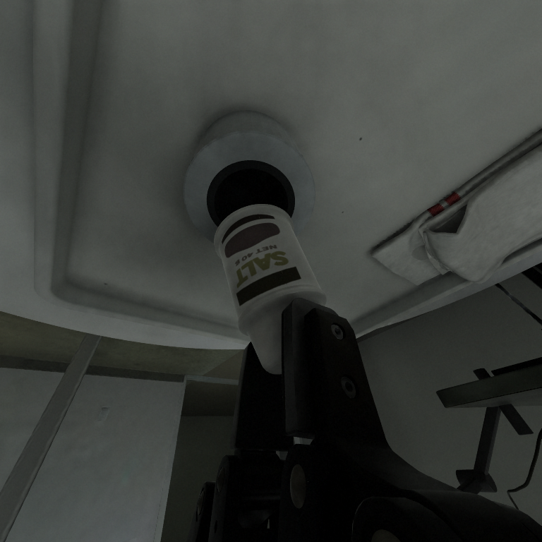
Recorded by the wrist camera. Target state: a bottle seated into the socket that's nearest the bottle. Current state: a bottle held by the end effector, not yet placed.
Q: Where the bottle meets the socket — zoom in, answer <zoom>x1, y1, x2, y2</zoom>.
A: <zoom>130, 100, 380, 350</zoom>
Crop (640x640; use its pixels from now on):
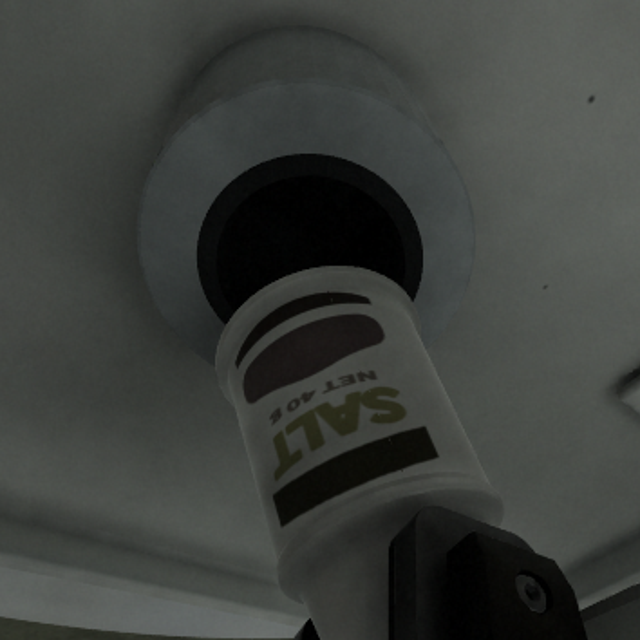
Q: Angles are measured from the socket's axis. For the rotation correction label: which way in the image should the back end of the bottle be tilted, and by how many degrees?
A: Left, 12°
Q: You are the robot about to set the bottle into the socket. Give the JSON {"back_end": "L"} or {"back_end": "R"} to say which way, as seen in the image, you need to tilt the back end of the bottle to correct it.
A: {"back_end": "L"}
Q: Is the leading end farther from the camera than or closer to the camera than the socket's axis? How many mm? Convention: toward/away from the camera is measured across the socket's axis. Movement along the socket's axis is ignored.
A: 3.4 mm farther
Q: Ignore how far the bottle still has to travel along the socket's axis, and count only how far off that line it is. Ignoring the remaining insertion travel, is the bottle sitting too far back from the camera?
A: Yes.
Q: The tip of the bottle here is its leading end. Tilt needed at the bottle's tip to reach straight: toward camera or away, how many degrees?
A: Away, 6°
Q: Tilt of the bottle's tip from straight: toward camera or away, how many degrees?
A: Toward, 6°
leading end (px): (321, 354)
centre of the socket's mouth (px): (312, 273)
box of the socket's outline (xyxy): [216, 176, 405, 348]
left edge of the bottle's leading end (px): (217, 375)
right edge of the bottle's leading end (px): (417, 334)
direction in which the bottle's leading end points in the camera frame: [-0.30, -0.77, 0.56]
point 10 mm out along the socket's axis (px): (314, 295)
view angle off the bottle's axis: 46 degrees
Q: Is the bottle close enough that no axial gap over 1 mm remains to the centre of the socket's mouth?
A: no
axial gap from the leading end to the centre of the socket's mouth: 28.3 mm
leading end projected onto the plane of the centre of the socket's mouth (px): (315, 285)
